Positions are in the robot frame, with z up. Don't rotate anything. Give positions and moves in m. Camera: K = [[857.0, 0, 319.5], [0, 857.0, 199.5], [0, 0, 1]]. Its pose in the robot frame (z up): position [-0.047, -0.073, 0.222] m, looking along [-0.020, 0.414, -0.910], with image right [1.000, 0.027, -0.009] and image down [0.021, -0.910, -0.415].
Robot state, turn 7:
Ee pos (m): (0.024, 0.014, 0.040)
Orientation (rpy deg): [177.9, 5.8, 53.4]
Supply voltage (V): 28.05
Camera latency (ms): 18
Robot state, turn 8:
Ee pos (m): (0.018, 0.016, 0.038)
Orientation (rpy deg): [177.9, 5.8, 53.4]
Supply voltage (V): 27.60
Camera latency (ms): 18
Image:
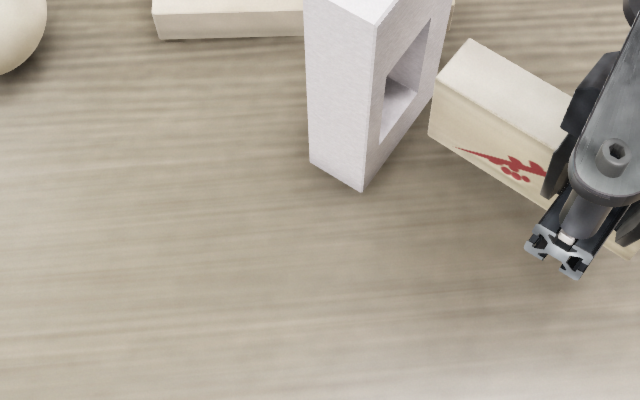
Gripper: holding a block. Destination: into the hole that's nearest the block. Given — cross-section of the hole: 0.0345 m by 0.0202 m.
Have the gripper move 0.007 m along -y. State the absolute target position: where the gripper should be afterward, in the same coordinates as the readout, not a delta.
(0.018, 0.009, 0.038)
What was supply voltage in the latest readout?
27.60 V
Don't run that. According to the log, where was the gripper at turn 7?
(0.024, 0.014, 0.040)
